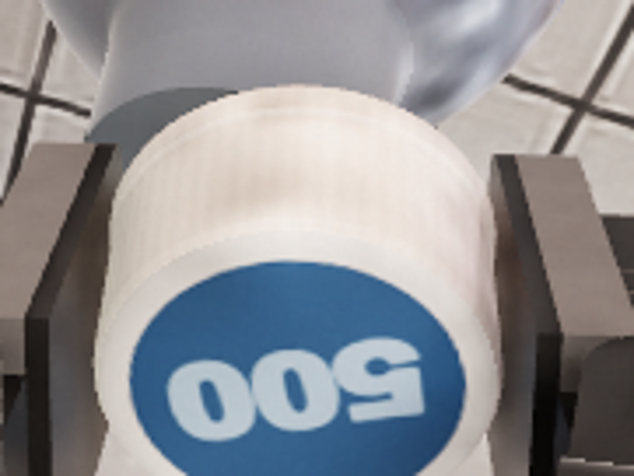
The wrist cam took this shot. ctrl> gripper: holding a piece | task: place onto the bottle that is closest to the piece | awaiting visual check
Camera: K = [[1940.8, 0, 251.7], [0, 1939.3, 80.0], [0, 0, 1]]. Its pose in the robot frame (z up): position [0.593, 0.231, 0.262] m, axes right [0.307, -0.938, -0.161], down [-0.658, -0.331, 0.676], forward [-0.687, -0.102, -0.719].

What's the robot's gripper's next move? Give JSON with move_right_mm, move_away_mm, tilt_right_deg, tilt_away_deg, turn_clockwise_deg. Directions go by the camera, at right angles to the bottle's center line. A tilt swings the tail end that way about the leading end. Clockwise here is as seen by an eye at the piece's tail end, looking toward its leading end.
{"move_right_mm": -7.3, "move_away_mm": 3.2, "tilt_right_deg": -5, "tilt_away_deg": 10, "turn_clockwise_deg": 0}

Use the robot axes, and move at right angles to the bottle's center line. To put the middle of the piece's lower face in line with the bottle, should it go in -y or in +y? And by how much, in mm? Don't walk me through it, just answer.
+y, 6.6 mm

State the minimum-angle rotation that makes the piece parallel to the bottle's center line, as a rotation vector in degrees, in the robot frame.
[-4, -10, 0]

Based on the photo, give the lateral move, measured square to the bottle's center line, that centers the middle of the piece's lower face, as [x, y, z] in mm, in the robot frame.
[-4.4, 6.6, 0.0]
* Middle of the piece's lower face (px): (302, 243)
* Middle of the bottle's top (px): (222, 196)
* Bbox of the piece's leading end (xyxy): [109, 85, 496, 384]
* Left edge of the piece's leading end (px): (110, 213)
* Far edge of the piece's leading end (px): (272, 383)
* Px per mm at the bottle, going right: 11.9
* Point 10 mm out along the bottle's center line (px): (200, 285)
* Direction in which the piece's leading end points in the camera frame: [0.04, -0.56, 0.82]
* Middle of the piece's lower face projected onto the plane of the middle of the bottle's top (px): (312, 189)
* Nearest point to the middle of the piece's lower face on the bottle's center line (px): (209, 249)
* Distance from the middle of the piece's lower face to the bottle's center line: 7.9 mm
